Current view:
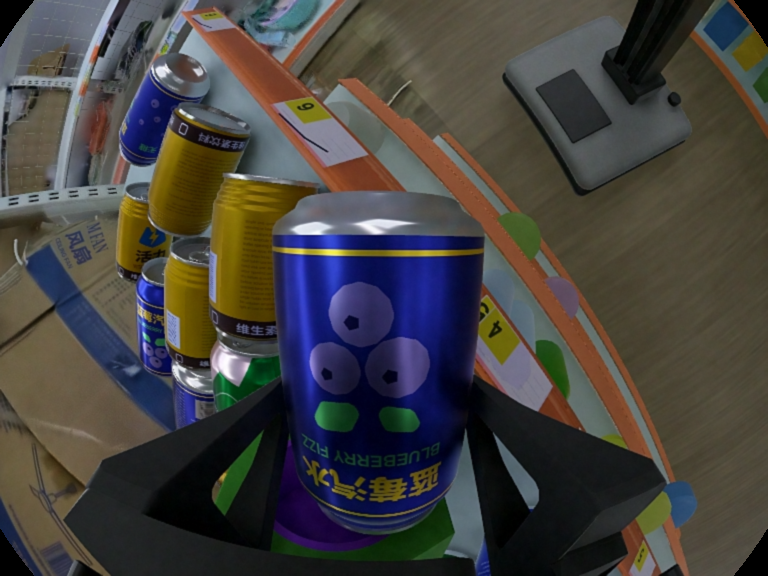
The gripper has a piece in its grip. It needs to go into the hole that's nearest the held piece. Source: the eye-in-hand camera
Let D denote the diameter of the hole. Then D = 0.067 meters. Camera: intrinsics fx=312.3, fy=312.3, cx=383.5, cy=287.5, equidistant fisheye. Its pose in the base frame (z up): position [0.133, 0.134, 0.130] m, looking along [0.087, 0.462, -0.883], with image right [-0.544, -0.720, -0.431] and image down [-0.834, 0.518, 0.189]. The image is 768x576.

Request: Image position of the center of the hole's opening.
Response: (332, 483)
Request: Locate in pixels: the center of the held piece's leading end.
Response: (377, 486)
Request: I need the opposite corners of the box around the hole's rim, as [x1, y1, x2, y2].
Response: [261, 437, 404, 543]
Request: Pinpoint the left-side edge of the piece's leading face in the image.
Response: (315, 485)
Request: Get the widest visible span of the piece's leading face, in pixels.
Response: 124
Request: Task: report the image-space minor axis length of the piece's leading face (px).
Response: 86
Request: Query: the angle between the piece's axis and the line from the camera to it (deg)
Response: 43
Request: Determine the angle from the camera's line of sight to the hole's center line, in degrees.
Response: 39
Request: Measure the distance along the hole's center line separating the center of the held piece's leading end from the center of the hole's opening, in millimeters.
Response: 6.7
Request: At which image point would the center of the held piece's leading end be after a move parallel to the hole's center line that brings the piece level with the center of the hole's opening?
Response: (375, 495)
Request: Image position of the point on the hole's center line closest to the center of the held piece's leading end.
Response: (332, 474)
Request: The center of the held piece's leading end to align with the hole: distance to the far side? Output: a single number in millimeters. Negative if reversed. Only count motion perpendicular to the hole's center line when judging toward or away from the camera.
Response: 6.0
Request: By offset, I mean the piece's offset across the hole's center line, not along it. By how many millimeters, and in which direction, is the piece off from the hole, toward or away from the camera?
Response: 6.0 mm toward the camera
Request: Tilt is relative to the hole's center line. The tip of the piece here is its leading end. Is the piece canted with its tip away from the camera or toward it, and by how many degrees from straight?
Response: Tip toward the camera, 4°
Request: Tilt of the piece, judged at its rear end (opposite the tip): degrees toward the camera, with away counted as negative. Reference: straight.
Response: -4°
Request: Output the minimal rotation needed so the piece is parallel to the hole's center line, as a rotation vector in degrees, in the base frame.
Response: [-1, -1, -6]
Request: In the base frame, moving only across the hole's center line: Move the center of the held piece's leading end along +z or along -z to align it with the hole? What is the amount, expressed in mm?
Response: 3.8 mm +z
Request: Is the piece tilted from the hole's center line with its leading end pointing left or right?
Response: right
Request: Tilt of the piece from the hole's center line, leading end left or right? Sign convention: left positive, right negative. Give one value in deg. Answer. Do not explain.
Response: -4
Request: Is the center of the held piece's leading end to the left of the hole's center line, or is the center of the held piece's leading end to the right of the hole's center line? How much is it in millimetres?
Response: 19.9 mm right
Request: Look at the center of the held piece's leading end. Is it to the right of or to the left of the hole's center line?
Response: right
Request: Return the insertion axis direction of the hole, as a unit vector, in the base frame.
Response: [-0.73, 0.68, 0.00]
